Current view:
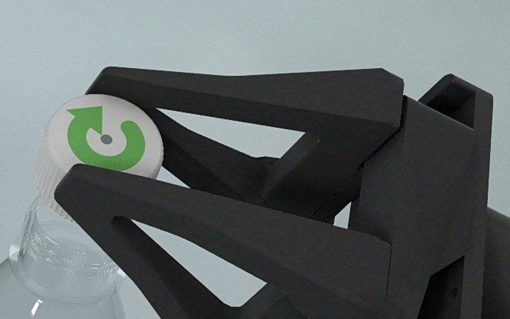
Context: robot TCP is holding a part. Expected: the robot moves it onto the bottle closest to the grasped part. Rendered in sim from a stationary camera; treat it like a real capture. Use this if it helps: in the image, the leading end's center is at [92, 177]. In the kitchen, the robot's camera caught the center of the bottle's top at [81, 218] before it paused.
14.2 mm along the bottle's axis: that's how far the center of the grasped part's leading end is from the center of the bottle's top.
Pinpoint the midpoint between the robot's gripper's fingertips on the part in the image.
[78, 130]
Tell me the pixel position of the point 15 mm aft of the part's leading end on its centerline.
[104, 143]
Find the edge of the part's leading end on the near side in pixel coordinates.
[77, 224]
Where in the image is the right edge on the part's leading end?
[149, 195]
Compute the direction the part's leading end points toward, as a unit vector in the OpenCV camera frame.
[-0.26, 0.62, 0.74]
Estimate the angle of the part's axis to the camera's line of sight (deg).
37°
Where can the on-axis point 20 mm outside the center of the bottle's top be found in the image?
[98, 162]
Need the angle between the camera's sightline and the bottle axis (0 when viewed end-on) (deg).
49°
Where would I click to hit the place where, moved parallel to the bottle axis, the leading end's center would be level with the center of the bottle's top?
[80, 216]
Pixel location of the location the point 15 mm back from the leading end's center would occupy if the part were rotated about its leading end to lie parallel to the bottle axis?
[105, 133]
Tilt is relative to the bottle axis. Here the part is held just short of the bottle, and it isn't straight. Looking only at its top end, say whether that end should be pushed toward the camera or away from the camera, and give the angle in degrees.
Away from the camera, 13°
